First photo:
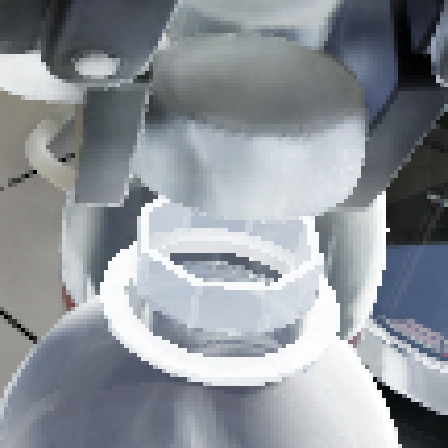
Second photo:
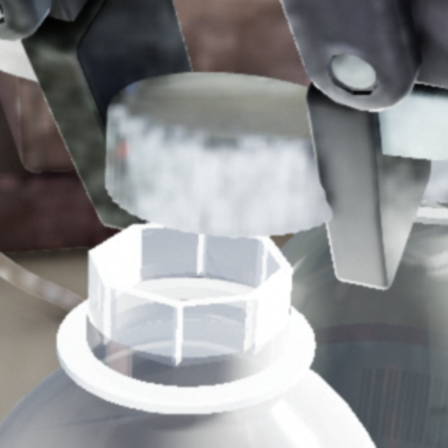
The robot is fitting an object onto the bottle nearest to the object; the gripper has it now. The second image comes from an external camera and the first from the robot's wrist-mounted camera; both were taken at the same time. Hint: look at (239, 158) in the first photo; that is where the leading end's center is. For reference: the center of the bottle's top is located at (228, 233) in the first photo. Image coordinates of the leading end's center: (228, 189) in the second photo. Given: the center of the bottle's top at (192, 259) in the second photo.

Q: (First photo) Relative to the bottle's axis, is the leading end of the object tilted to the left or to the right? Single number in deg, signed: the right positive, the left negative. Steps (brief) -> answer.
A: Leading end at (239, 158)
10 mm back along its center line: (250, 90)
If it were straight, that would be at (250, 91)
The difference has a component of 0.3 px to the left
At about 8.15 px/mm, that's 0.3 / 8.15 = 0.0 mm
Its upper end leans asin(0.0 / 10) = 0° that way
Answer: 0
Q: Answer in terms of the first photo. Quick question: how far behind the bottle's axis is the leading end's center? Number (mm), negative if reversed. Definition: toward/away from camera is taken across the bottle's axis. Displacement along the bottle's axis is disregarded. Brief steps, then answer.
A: The first photo: leading end at (239, 158), bottle at (228, 233)
The second photo: leading end at (228, 189), bottle at (192, 259)
Let g be the gap along the axis, d the offset away from the first photo's camera, and s the offset to the right in the first photo
s ≈ -0.2 mm
In the first photo it looks 9.9 mm out along the axis: 0.81 g + 0.58 d = 9.9
In the second photo it looks 4.2 mm across the axis (right is positive): 0.61 d + 0.79 s = 4.2
Solving: g = 7.1 mm, d = 7.1 mm
Answer: 7.1
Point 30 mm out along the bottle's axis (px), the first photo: (263, 21)
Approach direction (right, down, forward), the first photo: [0.00, 0.79, 0.61]
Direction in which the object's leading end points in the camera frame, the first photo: [0.00, 0.81, 0.59]
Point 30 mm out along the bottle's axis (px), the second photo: (201, 19)
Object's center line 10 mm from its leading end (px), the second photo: (233, 114)
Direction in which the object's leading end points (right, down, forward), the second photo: [-0.13, 0.92, 0.38]
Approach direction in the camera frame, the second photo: [-0.12, 0.91, 0.40]
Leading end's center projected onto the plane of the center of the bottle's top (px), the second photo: (226, 240)
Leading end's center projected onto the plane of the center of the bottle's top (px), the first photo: (232, 202)
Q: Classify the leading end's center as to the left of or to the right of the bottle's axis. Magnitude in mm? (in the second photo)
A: Right, 4.1 mm
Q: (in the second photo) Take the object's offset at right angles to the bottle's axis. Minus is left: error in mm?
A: 4.1 mm
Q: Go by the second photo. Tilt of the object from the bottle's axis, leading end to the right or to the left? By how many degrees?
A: 0 degrees
